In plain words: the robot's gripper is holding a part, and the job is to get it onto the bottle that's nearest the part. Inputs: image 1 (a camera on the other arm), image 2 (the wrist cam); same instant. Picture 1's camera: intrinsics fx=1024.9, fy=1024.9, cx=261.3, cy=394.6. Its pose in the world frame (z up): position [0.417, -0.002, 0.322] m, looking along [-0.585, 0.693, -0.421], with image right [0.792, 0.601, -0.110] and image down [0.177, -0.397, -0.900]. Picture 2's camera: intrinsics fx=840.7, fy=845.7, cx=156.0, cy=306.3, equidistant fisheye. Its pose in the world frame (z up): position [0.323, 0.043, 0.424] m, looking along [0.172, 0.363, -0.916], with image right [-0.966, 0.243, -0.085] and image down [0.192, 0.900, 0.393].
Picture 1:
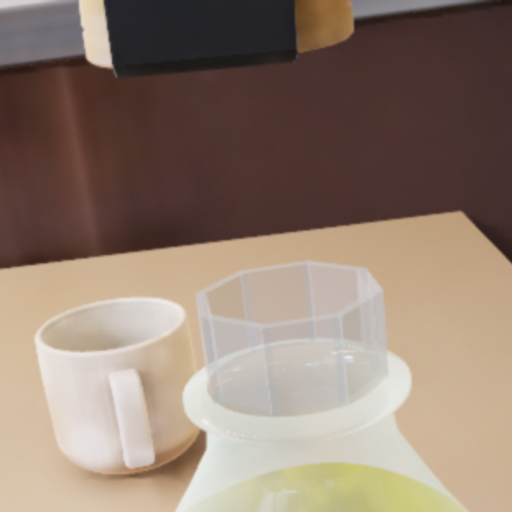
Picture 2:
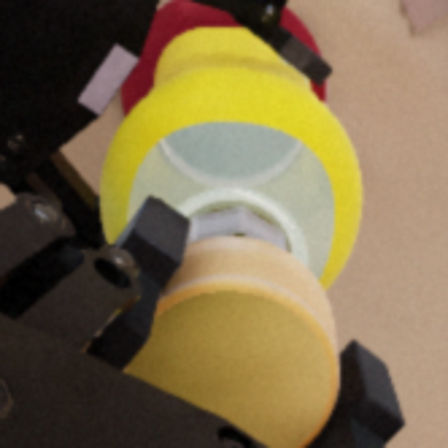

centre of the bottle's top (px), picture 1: (287, 292)
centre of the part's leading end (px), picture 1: (220, 47)
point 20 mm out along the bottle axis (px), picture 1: (271, 143)
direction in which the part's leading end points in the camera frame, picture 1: [0.09, 0.90, 0.42]
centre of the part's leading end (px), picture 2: (230, 333)
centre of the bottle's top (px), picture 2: (229, 289)
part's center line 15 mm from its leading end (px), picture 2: (228, 381)
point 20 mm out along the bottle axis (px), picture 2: (229, 334)
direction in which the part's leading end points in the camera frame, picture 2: [0.09, -0.40, 0.91]
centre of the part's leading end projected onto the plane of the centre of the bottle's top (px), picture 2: (230, 259)
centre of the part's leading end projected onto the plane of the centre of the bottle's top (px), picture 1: (252, 305)

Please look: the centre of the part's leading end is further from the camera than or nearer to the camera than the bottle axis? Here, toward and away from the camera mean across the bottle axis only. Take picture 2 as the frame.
nearer

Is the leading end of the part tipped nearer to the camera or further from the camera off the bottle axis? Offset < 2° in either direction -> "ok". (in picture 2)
ok
